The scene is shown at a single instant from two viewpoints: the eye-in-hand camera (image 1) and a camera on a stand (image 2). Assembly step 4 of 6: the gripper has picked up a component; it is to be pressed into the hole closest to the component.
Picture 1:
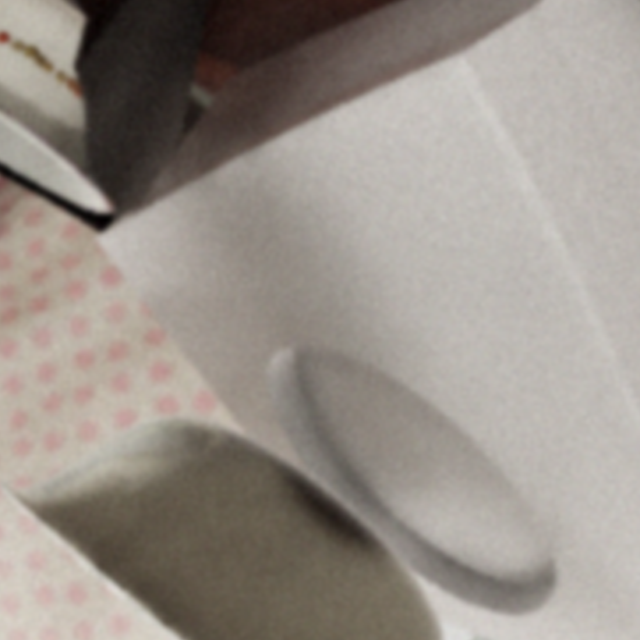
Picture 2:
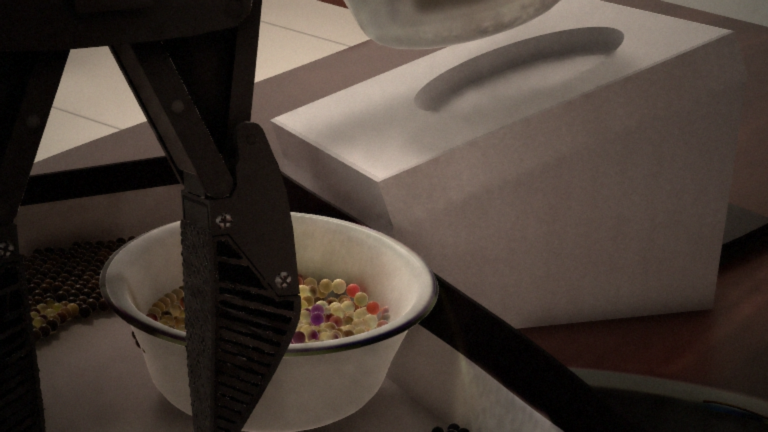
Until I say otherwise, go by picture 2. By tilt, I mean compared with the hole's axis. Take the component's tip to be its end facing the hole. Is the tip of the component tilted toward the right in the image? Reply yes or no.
no
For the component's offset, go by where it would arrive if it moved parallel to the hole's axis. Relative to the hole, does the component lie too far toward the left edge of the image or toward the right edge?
It lies too far toward the left edge.
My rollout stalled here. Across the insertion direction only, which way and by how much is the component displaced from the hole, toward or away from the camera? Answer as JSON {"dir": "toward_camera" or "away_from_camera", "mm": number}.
{"dir": "toward_camera", "mm": 3.6}
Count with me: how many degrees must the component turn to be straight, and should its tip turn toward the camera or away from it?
2 degrees, away from the camera.
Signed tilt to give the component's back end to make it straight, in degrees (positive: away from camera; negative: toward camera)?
-2°
